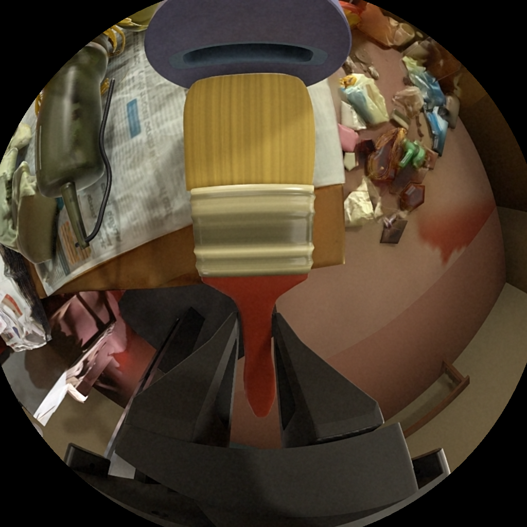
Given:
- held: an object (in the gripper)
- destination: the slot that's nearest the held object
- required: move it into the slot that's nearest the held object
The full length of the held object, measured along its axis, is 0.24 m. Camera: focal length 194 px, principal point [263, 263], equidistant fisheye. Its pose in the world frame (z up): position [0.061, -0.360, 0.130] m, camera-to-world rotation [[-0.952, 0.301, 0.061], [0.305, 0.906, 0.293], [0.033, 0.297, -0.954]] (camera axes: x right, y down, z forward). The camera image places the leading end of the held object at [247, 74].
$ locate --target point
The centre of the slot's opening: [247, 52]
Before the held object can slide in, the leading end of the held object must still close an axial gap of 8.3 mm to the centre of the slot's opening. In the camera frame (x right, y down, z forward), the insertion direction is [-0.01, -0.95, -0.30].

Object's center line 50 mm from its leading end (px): [248, 164]
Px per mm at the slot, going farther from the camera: 1.3
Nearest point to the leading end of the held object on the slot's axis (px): [247, 63]
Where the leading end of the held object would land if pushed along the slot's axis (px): [247, 63]
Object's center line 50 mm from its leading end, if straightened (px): [247, 163]
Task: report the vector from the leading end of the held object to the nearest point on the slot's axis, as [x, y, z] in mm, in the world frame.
[-0.1, 0.0, 8.9]
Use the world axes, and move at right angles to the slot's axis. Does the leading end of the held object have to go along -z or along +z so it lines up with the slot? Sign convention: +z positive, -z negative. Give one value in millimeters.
9
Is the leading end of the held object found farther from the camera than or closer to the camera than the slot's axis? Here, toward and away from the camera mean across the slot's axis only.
Farther
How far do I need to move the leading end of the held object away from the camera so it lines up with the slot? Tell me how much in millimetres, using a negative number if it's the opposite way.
-9
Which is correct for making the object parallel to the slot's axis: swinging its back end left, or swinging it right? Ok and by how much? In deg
Left, 0.4°
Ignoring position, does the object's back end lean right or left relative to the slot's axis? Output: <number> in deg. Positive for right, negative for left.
0.4
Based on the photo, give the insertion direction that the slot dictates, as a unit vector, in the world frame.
[-0.29, -0.96, 0.00]
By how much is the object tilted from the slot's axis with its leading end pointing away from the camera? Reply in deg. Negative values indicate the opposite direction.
-1.0
